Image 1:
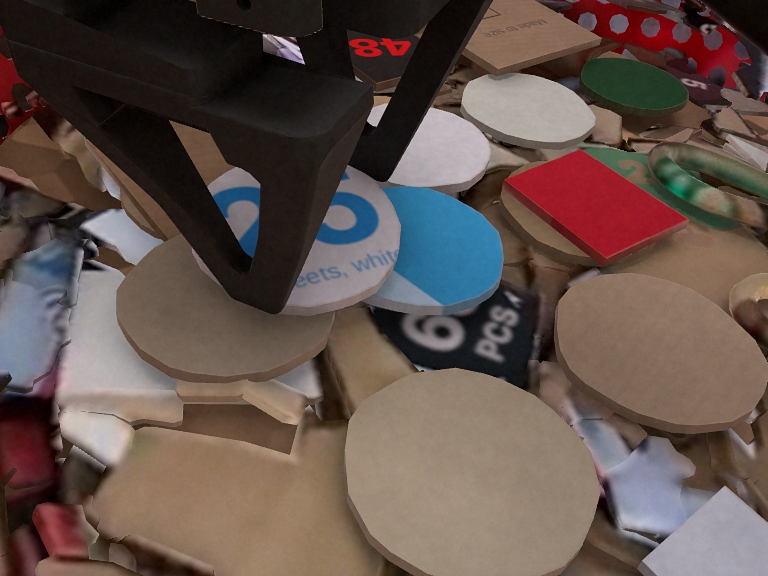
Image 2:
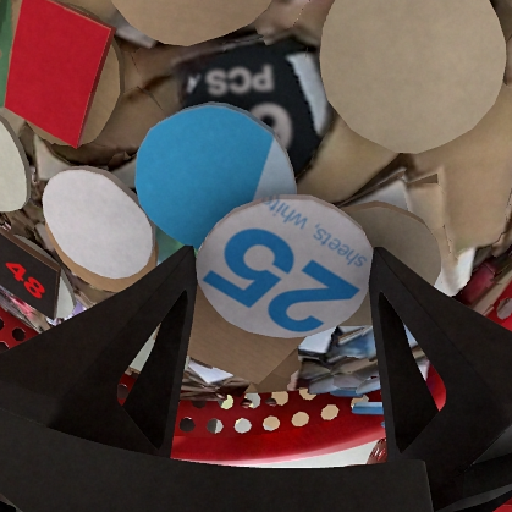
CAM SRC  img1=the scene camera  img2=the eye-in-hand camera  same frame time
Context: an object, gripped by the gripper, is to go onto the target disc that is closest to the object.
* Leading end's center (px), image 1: (299, 232)
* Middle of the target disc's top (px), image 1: (229, 294)
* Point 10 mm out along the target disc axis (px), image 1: (228, 265)
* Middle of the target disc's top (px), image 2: (364, 276)
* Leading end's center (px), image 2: (284, 271)
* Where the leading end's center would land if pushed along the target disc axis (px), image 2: (285, 263)
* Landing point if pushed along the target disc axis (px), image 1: (298, 243)

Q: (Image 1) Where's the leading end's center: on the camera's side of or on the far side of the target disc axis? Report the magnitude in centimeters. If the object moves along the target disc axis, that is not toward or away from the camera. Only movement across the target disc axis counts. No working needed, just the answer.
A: Far side, 2.1 cm

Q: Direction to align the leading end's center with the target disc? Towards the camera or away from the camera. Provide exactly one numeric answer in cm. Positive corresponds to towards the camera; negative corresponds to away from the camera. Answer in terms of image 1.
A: 2.1

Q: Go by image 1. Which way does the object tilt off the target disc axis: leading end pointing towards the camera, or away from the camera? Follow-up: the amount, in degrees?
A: Away, 7 deg
